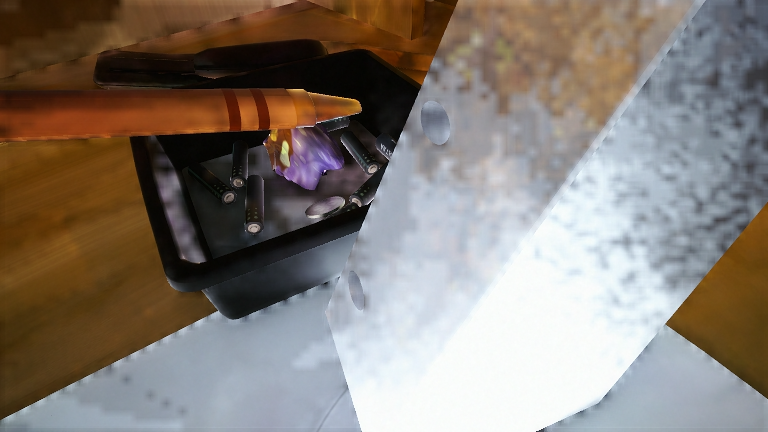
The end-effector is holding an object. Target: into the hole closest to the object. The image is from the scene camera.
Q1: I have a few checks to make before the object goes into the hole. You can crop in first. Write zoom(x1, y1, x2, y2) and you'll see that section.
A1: zoom(170, 0, 560, 390)
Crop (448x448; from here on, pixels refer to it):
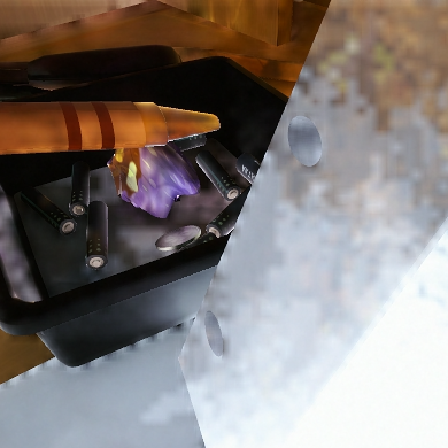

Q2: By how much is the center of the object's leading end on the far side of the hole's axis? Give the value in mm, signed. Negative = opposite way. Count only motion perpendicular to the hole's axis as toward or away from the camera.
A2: -0.6

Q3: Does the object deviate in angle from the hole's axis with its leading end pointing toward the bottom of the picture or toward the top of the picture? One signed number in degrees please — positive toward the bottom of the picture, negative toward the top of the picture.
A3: -11.3
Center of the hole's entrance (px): (303, 140)
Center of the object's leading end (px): (216, 122)
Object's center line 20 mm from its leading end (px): (103, 124)
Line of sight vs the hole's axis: 55.9 degrees
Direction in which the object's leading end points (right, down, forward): [0.89, -0.14, 0.43]
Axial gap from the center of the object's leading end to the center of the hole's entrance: 19.7 mm
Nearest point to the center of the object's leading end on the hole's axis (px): (215, 122)
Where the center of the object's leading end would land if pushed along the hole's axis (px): (305, 139)
